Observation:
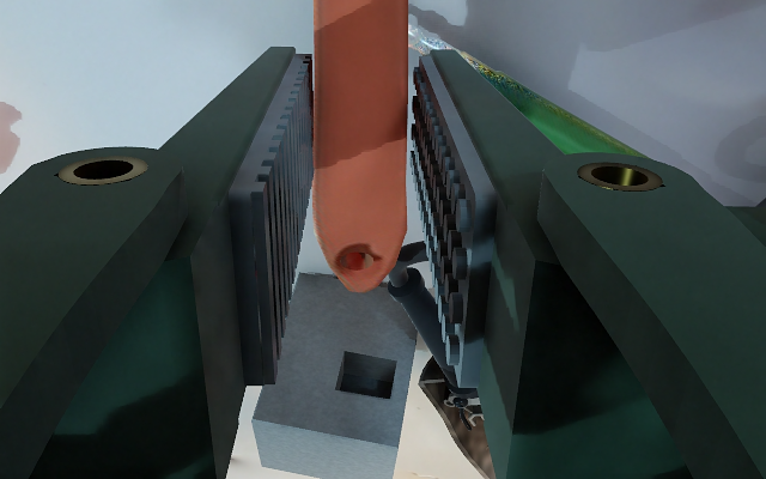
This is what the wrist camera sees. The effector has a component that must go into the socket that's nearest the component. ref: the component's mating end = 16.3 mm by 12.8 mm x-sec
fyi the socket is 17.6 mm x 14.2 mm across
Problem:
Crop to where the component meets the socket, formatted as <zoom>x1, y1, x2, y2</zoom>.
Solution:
<zoom>160, 99, 540, 479</zoom>
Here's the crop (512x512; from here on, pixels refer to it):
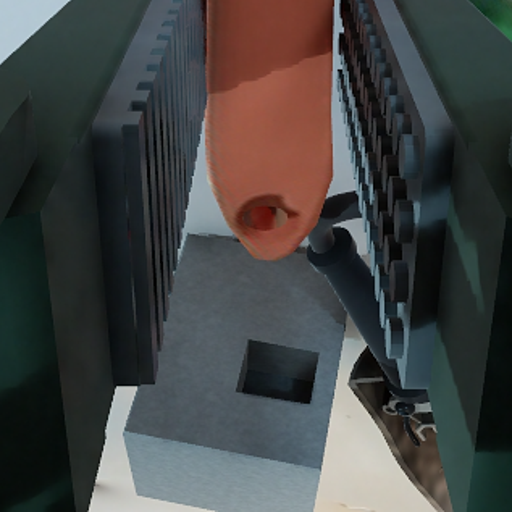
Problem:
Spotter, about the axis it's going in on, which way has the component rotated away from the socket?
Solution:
Counterclockwise
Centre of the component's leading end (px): (268,232)
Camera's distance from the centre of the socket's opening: 21.7 cm
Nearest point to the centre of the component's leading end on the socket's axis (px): (289,233)
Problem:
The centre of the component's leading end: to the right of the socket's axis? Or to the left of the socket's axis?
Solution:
Left
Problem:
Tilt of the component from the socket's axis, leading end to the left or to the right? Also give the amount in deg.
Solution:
Left, 1°
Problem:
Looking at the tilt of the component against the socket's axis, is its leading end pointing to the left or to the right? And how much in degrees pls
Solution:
Left, 1°
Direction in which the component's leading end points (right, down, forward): [-0.07, 0.56, 0.83]
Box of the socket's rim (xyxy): [235, 339, 319, 406]
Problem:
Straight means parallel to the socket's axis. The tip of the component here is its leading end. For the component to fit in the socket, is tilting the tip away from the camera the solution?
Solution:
No
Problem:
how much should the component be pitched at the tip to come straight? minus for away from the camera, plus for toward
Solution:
+5°
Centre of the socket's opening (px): (278,371)
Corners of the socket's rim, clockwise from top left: (248,339), (319,352), (309,406), (235,391)
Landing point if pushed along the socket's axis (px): (261,370)
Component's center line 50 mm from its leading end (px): (281,51)
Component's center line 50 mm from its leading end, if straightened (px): (279,29)
